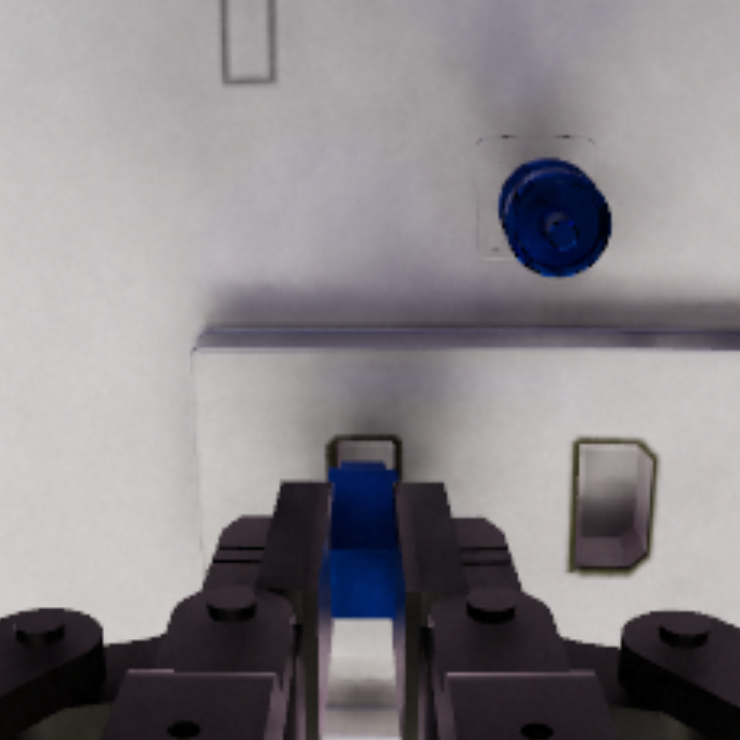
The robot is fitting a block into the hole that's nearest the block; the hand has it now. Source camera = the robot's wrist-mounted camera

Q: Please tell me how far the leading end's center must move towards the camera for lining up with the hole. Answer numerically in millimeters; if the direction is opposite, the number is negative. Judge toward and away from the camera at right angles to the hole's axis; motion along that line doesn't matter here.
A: 0
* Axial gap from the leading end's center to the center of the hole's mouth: 4 mm

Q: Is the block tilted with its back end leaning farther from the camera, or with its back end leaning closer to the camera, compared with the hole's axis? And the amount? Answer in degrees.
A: Closer, 5 deg

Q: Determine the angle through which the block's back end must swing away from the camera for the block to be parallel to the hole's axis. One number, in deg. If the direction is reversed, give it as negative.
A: 5
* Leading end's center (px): x=364, y=519
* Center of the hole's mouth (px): x=366, y=506
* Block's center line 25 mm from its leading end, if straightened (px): x=354, y=595
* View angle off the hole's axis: 22 deg
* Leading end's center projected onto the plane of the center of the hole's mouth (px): x=366, y=509
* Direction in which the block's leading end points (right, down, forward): [-0.01, -0.22, 0.97]

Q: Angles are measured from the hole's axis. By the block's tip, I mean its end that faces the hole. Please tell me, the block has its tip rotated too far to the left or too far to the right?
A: Too far to the left.

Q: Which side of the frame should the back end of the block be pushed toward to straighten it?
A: Left
